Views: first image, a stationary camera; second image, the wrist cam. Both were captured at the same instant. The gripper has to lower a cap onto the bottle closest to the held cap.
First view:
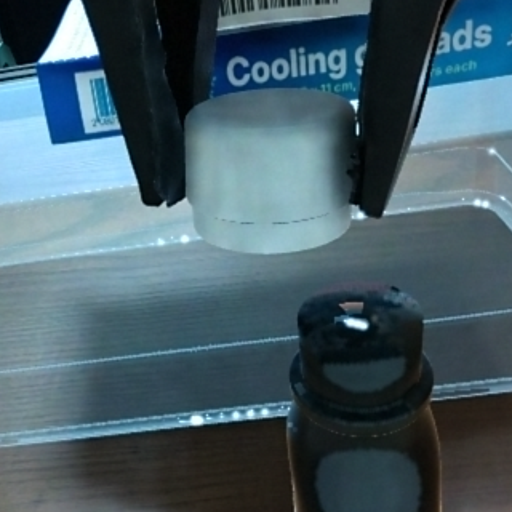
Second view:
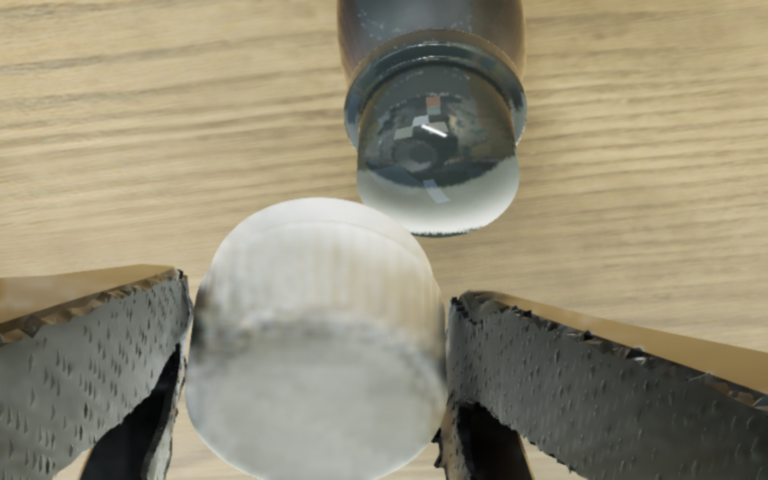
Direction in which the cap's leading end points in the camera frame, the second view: [-0.03, -0.60, 0.80]
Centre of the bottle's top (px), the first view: x=359, y=317
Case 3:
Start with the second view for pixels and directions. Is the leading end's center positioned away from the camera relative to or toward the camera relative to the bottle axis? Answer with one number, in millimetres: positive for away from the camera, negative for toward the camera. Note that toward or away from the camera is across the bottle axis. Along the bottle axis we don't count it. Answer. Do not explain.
-1
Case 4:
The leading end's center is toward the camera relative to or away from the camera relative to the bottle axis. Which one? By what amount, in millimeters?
Toward, 1 mm
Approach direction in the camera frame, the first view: [0.16, 0.79, 0.59]
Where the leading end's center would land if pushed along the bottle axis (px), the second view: x=331, y=174
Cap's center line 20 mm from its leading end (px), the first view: x=268, y=113
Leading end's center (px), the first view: x=271, y=220
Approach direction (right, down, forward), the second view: [0.02, -0.72, 0.69]
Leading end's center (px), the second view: x=322, y=288
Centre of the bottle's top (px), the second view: x=437, y=181
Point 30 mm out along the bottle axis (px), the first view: x=357, y=182
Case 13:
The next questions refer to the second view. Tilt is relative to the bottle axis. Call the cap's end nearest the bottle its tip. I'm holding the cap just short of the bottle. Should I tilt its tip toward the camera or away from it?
Toward the camera.
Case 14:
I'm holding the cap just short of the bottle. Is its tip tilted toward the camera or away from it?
Away from the camera.
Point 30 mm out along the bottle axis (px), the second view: x=444, y=344
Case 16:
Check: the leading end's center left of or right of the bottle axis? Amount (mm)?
Left, 16 mm
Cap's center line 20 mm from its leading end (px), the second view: x=316, y=403
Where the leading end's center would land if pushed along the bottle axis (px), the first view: x=280, y=312
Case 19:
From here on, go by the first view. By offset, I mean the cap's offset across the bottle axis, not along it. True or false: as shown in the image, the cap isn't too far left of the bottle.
False
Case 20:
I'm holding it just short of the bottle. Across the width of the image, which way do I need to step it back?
To the right.
